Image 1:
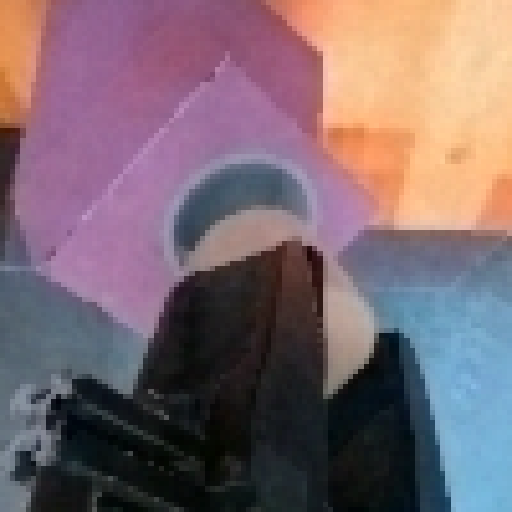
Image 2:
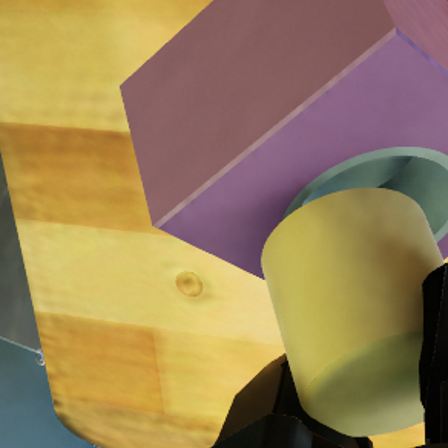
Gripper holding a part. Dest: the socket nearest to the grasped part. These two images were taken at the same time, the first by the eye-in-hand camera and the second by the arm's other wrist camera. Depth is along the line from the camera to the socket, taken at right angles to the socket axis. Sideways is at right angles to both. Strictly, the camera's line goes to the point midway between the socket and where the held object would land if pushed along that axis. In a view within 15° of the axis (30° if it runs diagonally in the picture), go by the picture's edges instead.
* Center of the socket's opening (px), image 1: x=244, y=229
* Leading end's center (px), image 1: x=253, y=269
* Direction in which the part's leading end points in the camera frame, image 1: [-0.41, -0.56, 0.72]
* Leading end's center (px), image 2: x=344, y=246
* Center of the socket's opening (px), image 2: x=374, y=216
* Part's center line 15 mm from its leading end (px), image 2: x=369, y=317
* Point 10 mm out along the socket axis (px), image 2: x=392, y=261
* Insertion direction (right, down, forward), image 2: [-0.25, -0.77, 0.58]
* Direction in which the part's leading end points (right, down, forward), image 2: [-0.23, -0.77, 0.60]
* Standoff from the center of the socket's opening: 5.0 mm
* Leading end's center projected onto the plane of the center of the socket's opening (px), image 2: x=336, y=223
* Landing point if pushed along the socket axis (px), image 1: x=245, y=258
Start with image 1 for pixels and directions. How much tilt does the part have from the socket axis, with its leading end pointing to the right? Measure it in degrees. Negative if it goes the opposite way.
1
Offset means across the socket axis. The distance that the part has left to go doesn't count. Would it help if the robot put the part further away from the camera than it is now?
No
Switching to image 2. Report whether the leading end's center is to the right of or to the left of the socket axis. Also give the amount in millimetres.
6.6 mm left
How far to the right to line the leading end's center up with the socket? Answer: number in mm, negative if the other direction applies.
6.6
